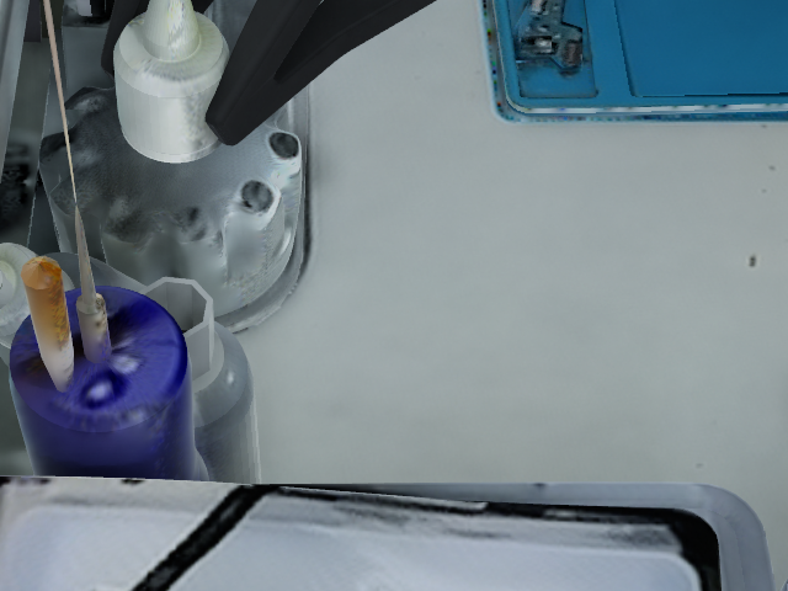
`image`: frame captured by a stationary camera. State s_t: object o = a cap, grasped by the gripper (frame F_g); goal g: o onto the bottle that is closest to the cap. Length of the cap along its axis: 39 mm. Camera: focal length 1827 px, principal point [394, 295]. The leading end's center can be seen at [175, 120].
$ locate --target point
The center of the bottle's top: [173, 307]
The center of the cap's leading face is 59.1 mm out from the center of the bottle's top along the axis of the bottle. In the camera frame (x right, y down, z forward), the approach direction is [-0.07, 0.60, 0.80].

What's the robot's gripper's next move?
Shift the cap 2.3 mm left and 2.9 mm toward the camera. Then guide it straight on.
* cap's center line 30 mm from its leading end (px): [172, 11]
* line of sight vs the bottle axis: 36.5 degrees
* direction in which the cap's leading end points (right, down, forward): [-0.07, 0.61, 0.79]
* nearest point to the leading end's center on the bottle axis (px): [164, 132]
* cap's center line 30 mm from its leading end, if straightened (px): [171, 12]
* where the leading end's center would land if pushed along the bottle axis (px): [183, 297]
